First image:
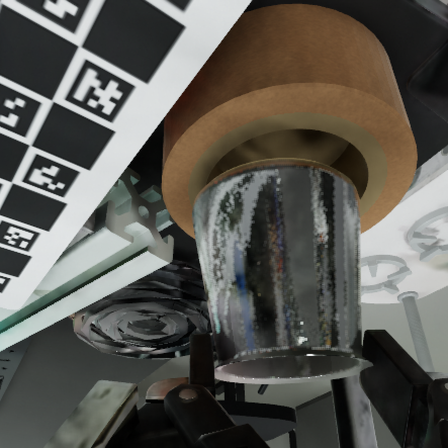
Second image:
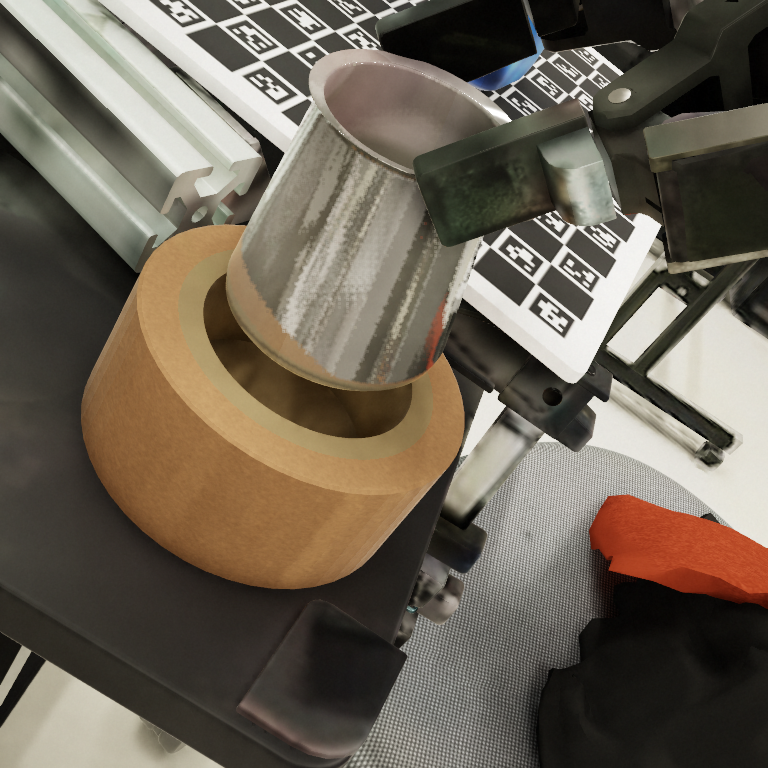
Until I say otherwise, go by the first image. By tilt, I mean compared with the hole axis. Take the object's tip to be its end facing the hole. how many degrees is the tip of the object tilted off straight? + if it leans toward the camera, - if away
+10°

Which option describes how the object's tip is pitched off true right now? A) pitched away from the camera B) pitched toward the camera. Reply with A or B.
B

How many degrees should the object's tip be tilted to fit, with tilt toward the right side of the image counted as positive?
-2°

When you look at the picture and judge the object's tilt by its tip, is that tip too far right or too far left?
The tip is too far right.

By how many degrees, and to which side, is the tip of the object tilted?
2° to the right

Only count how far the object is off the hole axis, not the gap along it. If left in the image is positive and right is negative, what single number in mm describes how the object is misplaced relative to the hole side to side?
+5.3 mm

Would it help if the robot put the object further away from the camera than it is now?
Yes

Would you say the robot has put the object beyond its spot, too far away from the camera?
No

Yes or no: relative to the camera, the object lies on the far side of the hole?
No
